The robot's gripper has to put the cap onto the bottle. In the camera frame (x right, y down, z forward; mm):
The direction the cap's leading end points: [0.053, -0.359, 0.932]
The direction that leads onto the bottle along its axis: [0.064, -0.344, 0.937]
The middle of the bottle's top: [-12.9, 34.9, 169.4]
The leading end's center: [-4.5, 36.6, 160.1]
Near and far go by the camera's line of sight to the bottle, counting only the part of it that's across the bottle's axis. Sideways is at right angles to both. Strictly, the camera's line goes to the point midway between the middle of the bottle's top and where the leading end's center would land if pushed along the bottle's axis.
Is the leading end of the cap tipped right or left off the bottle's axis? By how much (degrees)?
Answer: 1° left
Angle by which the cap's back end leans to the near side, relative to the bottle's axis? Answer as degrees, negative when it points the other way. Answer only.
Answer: -1
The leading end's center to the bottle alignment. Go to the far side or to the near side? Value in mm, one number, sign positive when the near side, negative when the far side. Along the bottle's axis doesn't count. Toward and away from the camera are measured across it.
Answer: -3.4
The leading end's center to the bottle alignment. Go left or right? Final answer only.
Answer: left
